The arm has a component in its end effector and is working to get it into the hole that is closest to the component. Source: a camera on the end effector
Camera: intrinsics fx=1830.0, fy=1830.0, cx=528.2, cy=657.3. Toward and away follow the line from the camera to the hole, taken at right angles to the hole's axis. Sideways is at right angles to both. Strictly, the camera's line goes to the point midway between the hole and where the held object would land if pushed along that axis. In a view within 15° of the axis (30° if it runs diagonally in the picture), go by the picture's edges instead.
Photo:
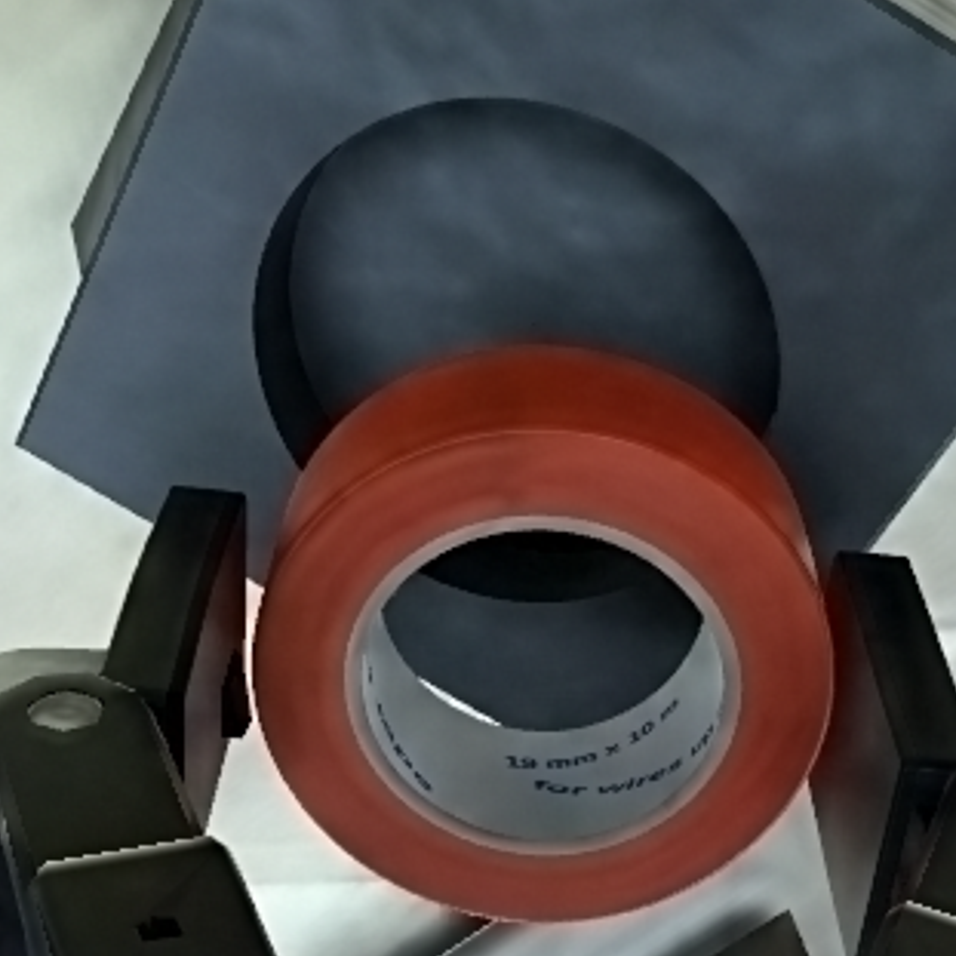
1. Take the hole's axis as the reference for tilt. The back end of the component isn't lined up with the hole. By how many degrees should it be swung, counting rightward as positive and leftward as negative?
-10°
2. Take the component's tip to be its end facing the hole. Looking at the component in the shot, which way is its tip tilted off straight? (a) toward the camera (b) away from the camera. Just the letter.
b
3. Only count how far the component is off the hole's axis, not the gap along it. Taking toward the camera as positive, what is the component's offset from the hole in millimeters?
-14.2 mm
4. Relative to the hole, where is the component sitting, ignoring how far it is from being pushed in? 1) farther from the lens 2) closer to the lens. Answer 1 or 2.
1
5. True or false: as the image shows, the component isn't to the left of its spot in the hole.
True
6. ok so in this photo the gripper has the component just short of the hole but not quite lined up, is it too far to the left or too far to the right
too far to the right
